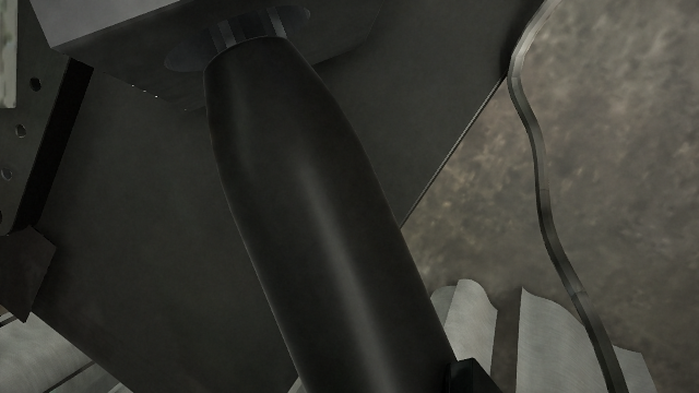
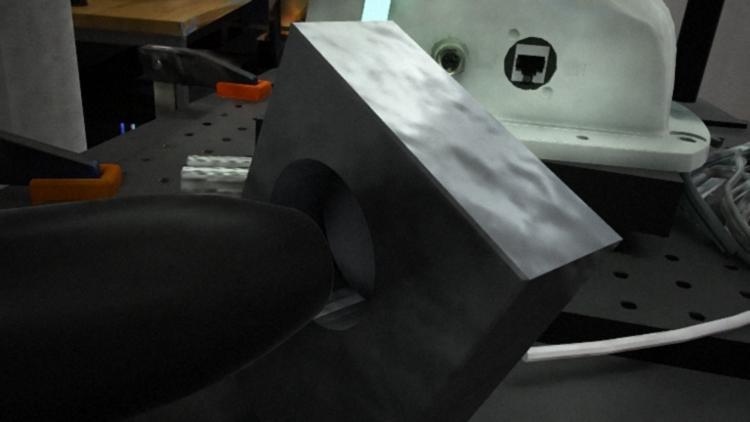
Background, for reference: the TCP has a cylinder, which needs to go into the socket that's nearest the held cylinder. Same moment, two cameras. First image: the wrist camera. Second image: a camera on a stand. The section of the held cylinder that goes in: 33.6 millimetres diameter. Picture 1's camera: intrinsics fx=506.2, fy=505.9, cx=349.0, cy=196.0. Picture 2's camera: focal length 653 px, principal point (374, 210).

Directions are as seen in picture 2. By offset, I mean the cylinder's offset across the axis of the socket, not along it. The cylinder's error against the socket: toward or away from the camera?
Away

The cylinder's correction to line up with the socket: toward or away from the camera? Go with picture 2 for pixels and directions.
Toward

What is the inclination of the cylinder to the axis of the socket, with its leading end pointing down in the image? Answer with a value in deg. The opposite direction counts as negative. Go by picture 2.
3

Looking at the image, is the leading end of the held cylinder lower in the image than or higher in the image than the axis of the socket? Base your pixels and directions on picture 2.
Lower

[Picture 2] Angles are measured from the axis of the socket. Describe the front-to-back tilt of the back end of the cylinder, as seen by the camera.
Leaning toward the camera

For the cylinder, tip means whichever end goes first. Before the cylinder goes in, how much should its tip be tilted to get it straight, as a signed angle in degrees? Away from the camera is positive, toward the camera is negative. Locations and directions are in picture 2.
-7°

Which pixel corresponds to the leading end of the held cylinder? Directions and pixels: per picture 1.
(246, 56)

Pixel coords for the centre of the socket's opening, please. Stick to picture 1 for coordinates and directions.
(239, 41)

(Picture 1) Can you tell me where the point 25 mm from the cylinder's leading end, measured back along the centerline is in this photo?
(282, 142)

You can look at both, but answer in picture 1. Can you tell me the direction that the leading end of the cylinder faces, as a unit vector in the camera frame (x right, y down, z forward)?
[-0.39, -0.92, 0.04]

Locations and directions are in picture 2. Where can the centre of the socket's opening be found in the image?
(317, 245)

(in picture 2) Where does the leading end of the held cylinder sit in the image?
(300, 263)

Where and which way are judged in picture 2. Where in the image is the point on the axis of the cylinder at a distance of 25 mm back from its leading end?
(202, 285)

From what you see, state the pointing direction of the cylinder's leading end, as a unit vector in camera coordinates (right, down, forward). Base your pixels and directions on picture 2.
[0.69, -0.12, 0.71]

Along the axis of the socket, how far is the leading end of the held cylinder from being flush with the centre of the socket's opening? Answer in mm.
3.0 mm

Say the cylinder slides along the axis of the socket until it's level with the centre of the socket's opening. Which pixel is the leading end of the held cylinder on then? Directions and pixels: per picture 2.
(311, 259)

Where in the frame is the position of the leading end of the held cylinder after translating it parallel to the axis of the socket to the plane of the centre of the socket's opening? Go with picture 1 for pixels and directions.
(242, 45)
